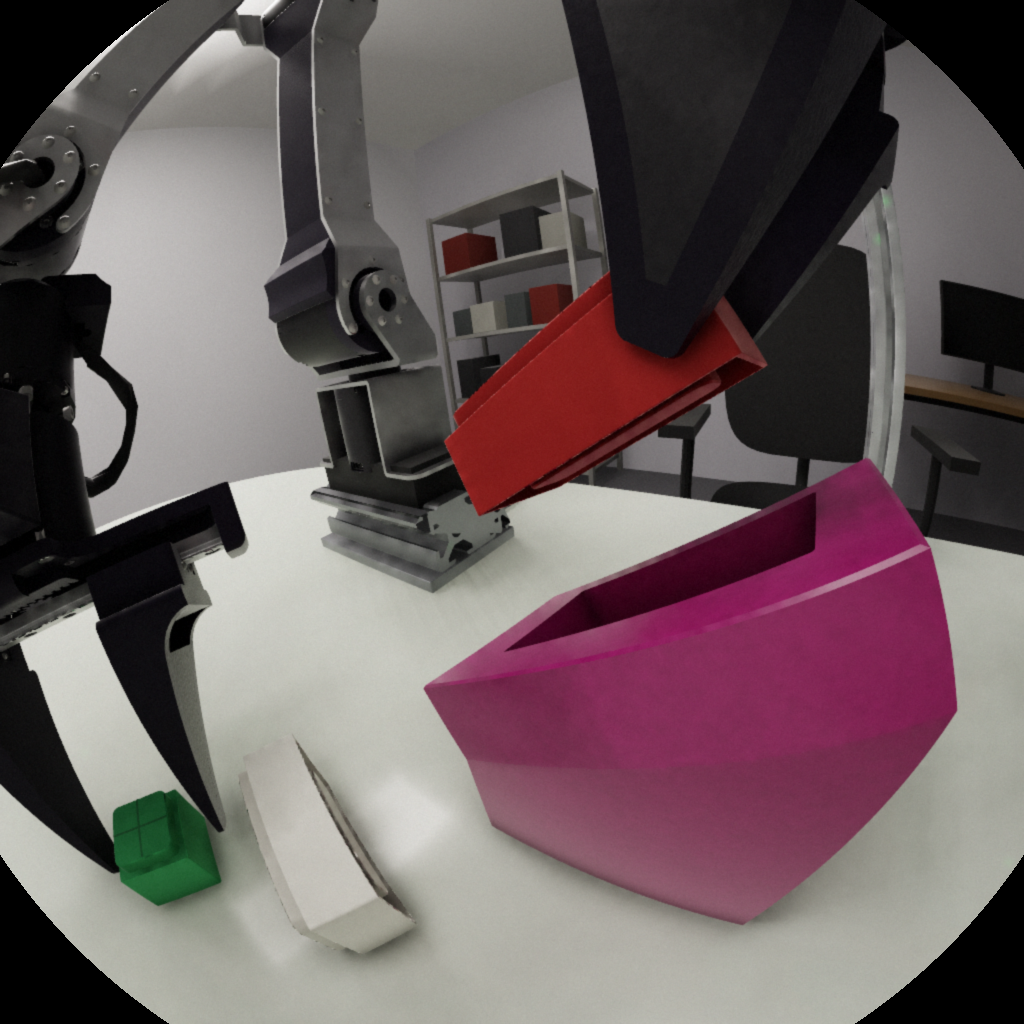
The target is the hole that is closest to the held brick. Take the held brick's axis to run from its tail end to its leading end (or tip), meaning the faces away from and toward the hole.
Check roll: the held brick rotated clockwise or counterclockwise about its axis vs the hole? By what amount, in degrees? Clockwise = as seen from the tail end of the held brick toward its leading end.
1.1° clockwise
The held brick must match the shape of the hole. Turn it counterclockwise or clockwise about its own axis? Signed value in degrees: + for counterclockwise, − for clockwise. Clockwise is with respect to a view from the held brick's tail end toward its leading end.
1.1
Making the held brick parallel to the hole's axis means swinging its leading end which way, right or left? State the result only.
right
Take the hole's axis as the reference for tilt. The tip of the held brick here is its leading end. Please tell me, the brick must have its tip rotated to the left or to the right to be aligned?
To the right.
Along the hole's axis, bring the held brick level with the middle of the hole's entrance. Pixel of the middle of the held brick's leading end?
[685, 561]
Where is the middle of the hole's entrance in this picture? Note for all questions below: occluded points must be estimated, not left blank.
[659, 579]
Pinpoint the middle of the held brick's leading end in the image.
[622, 440]
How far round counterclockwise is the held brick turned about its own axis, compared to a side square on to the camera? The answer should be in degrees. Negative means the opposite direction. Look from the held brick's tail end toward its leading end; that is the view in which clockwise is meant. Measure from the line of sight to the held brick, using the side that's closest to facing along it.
-26.8
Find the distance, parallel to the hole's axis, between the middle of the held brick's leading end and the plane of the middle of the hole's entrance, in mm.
28 mm
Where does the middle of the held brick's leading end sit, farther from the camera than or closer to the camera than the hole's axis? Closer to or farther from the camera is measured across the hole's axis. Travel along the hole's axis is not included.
farther
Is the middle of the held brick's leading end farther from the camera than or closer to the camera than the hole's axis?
farther
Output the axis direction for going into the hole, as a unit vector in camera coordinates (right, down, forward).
[0.47, 0.88, -0.08]
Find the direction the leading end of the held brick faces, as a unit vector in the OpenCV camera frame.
[0.43, 0.90, -0.08]
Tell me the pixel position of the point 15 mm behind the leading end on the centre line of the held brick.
[587, 378]
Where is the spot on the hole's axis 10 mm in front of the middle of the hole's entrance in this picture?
[637, 534]
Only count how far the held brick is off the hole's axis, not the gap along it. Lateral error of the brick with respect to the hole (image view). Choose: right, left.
Right
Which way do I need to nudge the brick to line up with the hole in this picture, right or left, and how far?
Left, 6 mm
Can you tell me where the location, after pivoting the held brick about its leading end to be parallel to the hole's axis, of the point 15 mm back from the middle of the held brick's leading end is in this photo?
[585, 379]
